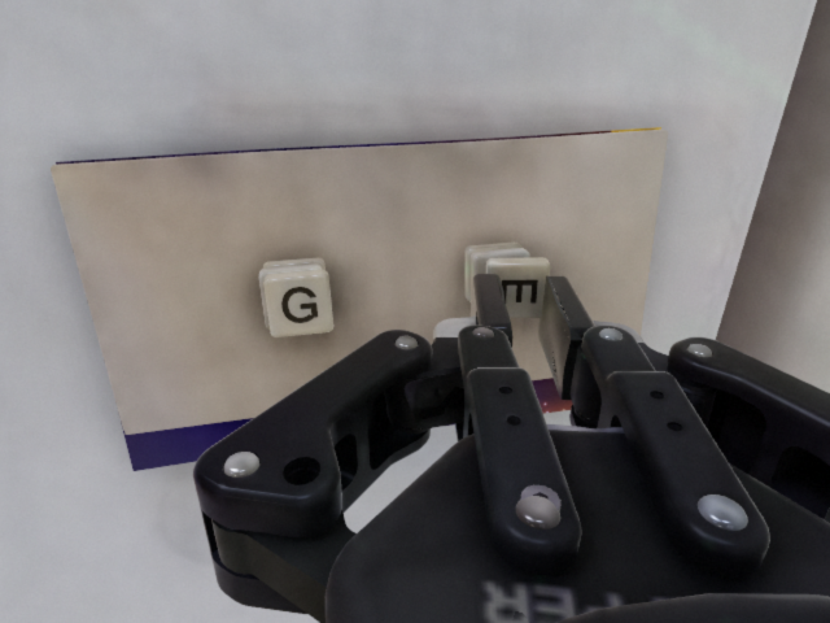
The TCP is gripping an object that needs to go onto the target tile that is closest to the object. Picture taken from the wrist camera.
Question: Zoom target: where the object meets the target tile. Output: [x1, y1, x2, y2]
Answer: [450, 210, 590, 350]
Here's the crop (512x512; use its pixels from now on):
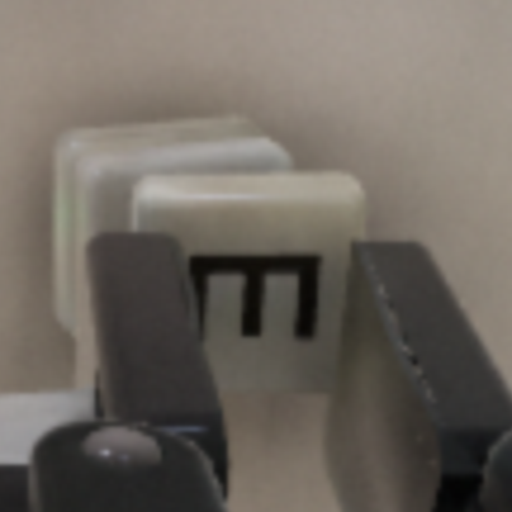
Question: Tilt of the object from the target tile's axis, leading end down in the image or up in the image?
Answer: Up
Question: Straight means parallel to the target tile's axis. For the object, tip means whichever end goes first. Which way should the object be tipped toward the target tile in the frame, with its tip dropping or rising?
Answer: dropping
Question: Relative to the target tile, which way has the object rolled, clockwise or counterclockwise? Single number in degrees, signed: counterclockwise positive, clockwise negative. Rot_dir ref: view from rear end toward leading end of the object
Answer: 0
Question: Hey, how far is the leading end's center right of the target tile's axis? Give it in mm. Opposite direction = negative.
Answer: 2
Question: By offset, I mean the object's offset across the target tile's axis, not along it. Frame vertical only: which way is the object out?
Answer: Toward the top
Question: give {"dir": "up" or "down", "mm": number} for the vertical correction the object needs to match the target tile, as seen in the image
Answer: {"dir": "down", "mm": 1}
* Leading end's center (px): [239, 275]
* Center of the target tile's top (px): [191, 260]
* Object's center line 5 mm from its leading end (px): [247, 299]
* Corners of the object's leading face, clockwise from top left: [132, 173], [359, 170], [342, 373], [126, 375]
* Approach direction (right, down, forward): [-0.19, -0.35, 0.92]
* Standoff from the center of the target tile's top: 7 mm
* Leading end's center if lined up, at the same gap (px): [219, 284]
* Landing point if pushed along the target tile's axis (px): [211, 251]
